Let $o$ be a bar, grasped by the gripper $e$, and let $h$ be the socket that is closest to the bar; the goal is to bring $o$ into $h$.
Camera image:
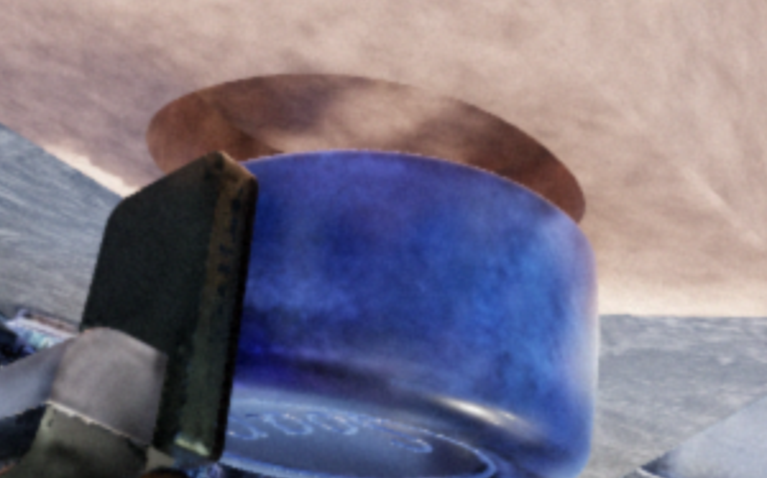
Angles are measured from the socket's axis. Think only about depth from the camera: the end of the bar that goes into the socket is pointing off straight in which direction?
Away from the camera
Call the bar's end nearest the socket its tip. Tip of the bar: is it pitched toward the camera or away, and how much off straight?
Away, 4°
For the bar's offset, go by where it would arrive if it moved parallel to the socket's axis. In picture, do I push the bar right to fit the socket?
No
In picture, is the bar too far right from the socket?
Yes
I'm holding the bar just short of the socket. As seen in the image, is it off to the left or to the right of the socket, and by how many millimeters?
To the right, 4 mm
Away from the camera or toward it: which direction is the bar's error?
Toward the camera.
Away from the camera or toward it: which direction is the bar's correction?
Away from the camera.
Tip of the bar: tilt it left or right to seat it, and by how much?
Right by 5°
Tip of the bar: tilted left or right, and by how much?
Left by 5°
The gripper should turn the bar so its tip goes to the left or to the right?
So the tip goes to the right.
